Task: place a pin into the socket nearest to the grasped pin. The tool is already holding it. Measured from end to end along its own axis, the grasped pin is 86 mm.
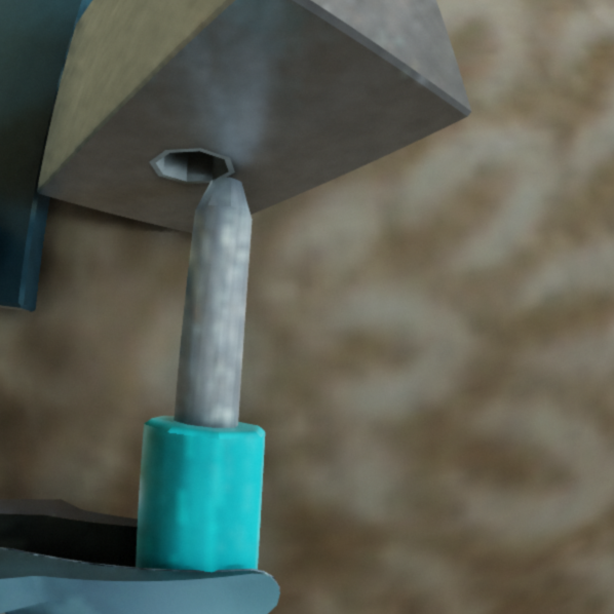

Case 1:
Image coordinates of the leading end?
[227, 182]

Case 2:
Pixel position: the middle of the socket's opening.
[192, 167]

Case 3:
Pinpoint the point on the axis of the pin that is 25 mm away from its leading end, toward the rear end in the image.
[213, 329]

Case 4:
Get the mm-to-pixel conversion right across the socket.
5.9

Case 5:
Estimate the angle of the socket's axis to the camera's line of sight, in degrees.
65

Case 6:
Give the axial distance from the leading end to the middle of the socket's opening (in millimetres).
1.8

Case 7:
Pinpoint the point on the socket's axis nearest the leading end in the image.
[192, 177]

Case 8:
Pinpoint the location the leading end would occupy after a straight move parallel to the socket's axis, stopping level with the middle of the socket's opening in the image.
[227, 172]

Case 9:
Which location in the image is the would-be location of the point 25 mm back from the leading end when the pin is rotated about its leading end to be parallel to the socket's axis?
[227, 329]

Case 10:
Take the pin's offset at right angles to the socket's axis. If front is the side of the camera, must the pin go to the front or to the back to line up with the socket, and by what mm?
To the front, 1.6 mm.

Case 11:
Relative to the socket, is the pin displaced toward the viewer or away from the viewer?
Away from the viewer

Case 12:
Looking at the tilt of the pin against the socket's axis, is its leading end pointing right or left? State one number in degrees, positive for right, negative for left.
5

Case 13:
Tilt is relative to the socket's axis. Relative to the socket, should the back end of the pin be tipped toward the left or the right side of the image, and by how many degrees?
Toward the right side, 5 degrees

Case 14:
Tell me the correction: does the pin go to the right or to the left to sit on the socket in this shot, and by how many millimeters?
To the left, 6.0 millimeters

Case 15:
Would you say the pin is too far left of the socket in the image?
No
